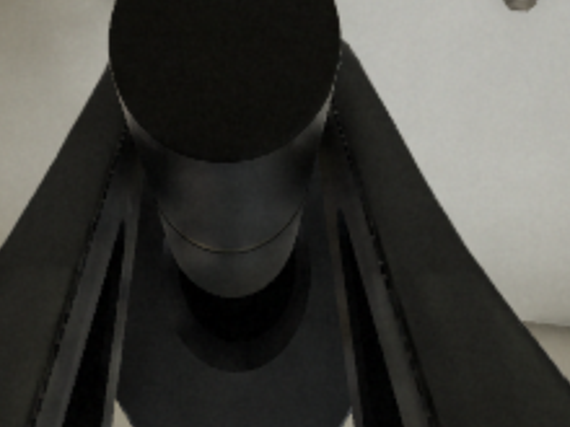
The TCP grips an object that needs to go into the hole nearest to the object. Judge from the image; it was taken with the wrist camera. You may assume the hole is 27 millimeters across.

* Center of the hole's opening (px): (235, 262)
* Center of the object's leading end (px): (231, 206)
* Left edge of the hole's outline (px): (160, 262)
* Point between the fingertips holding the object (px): (231, 69)
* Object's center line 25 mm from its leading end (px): (229, 164)
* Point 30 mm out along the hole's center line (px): (233, 268)
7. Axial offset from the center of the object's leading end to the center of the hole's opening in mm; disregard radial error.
Unclear when looking along the axis: probably 0 to 16 mm. A side view would help.
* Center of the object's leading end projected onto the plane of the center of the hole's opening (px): (231, 207)
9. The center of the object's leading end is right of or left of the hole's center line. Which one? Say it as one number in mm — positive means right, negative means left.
-0.6
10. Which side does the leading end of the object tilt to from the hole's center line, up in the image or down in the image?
Down
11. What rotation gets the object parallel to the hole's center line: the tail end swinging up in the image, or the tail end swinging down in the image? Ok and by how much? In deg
10 degrees down
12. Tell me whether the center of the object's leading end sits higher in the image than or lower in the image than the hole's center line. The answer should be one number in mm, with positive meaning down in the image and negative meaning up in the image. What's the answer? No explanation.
-7.8
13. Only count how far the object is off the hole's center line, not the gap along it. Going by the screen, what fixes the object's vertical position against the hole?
Bring it lower
